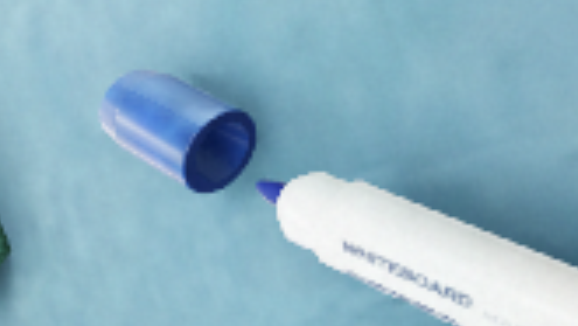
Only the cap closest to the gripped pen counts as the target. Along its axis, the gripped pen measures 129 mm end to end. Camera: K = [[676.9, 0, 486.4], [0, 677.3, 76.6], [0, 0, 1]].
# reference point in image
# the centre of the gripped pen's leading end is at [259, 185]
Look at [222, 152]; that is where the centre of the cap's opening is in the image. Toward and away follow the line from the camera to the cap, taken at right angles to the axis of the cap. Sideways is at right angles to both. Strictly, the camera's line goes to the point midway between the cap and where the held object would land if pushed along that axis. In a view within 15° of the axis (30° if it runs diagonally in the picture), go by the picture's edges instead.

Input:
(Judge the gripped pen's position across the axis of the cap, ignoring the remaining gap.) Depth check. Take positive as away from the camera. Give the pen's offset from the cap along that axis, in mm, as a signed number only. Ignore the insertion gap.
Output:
-7

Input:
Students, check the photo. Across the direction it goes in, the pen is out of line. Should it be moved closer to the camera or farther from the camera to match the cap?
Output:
Farther

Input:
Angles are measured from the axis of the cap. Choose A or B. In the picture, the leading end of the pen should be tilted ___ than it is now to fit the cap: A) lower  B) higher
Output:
B

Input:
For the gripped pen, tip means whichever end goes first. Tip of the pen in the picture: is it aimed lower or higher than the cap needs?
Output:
lower

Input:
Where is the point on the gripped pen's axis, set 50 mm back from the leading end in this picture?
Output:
[490, 285]

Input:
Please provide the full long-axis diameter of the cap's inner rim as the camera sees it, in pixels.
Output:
68 px

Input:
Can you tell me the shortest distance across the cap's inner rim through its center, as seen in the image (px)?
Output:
43 px

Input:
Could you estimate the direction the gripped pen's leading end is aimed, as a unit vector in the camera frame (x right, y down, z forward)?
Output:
[-0.88, -0.27, 0.39]

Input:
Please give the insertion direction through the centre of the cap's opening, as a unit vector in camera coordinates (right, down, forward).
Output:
[-0.85, -0.34, 0.40]

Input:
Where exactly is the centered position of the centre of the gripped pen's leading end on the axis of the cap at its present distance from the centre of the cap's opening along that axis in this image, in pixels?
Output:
[282, 186]

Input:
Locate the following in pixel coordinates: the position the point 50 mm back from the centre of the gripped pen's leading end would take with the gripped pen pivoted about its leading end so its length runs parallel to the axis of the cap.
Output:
[480, 310]

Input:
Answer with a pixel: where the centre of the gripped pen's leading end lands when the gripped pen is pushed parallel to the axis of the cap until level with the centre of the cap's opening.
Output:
[197, 149]
